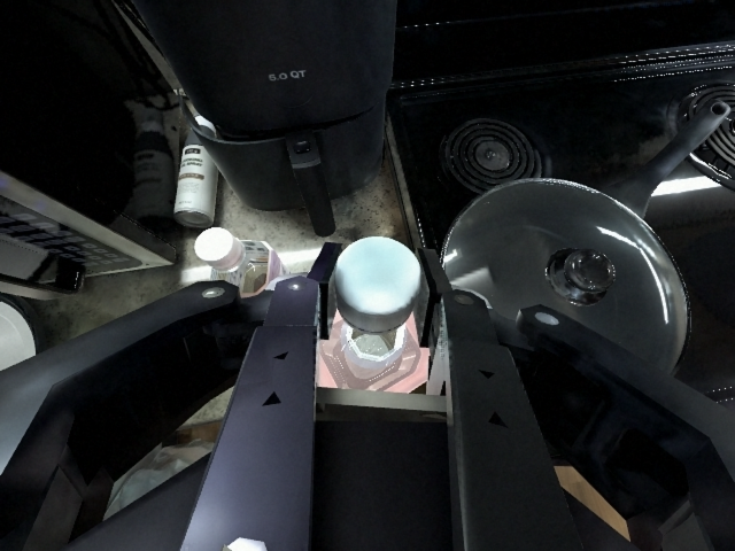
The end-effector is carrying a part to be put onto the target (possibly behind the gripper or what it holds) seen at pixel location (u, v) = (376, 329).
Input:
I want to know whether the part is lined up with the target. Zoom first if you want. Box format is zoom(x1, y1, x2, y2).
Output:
zoom(270, 210, 480, 420)
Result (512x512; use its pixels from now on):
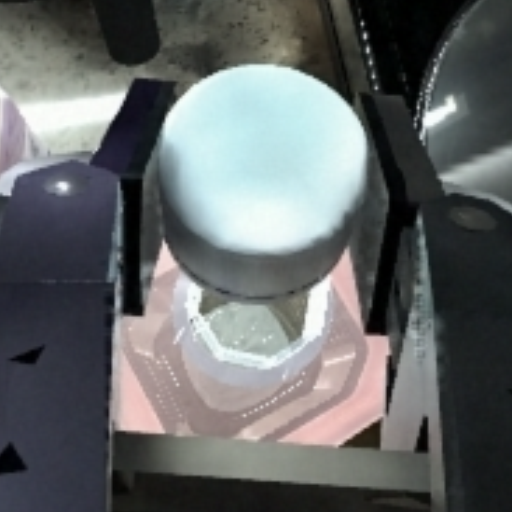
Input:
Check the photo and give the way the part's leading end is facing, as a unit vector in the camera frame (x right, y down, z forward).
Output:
[-0.02, 0.42, 0.91]
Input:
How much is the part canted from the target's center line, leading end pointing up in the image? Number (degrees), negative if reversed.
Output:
-7
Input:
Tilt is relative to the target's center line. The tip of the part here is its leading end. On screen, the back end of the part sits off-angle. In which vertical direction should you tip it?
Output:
Down
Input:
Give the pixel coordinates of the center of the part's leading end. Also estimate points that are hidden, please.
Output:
(257, 213)
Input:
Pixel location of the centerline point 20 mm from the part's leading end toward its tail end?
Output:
(263, 163)
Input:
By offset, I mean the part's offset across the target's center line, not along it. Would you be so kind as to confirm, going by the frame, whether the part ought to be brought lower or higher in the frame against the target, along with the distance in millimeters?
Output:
Lower, 11 mm
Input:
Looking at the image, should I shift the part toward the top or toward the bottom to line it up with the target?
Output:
Shift it toward the bottom of the image.
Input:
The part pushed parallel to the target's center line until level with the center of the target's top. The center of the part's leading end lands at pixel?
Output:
(254, 228)
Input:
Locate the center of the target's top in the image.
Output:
(259, 290)
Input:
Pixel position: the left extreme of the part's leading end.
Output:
(161, 212)
